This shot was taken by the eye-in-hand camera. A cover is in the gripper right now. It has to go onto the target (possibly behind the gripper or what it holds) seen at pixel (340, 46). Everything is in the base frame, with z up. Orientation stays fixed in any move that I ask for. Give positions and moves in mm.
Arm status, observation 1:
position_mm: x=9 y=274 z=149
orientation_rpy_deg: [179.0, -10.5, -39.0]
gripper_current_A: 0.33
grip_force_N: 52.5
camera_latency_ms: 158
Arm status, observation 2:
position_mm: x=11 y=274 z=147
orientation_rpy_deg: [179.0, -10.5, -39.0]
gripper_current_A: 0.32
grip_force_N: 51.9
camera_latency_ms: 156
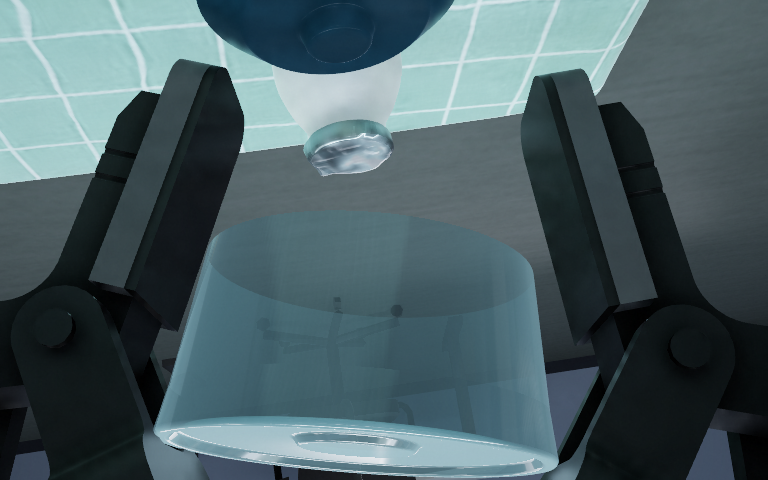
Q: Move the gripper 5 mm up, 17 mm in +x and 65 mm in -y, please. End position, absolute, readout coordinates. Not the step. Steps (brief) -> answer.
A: Now at x=11 y=274 z=147
Move by x=17 y=-65 z=5
x: 11 + 17 = 28
y: 274 - 65 = 209
z: 147 + 5 = 152
Answer: x=28 y=209 z=152

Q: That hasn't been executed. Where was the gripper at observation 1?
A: x=9 y=274 z=149

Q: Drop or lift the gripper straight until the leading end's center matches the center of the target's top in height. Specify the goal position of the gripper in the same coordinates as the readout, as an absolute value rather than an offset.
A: x=11 y=274 z=112
